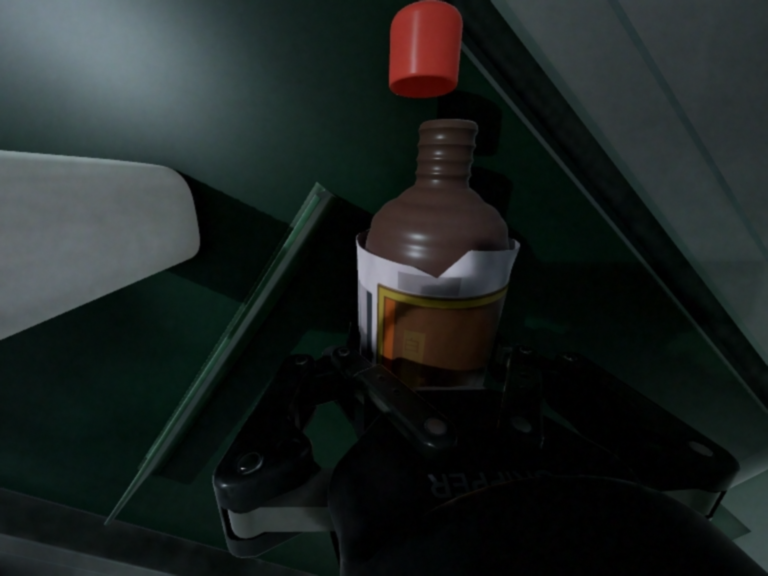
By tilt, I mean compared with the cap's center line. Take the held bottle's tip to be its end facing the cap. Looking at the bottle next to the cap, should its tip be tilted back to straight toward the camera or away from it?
Its tip should be tilted back away from the camera.
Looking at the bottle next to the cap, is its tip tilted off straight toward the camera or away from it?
Its tip is tilted off toward the camera.
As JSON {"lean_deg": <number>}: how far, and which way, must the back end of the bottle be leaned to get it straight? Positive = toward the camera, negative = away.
{"lean_deg": 2}
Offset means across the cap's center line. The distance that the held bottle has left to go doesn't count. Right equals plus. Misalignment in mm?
11.6 mm
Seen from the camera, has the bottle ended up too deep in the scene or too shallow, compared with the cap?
Too shallow
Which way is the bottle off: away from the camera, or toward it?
toward
